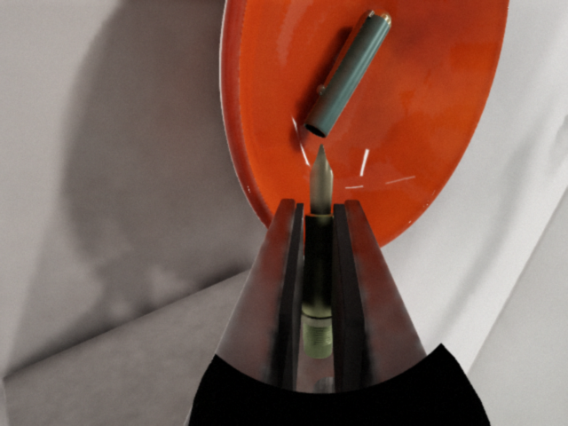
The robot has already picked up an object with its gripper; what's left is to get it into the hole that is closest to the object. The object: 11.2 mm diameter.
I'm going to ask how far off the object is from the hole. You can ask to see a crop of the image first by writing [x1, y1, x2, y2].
[180, 176, 430, 426]
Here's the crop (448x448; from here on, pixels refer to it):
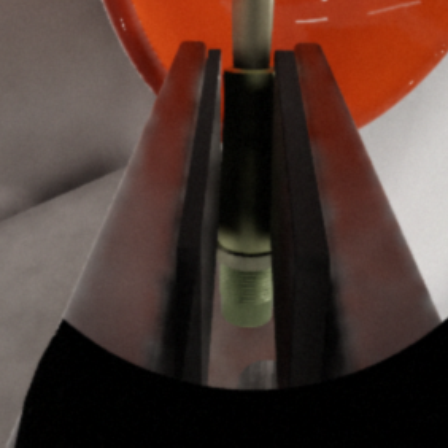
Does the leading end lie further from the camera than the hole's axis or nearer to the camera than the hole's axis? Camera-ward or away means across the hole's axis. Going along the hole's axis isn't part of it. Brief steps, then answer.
Leading end at (246, 315), hole at (270, 387)
Gap along the axis ≈ 21.1 mm
Pushed straight in, it lands at (241, 398)
Its miss has a component of 14.4 px nearer to the camera
Scale that way ≈ 4.89 px/mm
Offset = 14.4 / 4.89 = 2.9 mm
=> nearer
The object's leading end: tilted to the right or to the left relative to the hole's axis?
right
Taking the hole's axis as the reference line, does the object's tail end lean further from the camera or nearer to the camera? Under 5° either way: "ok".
further
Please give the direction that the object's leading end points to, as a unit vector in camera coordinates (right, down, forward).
[-0.01, 0.99, 0.14]
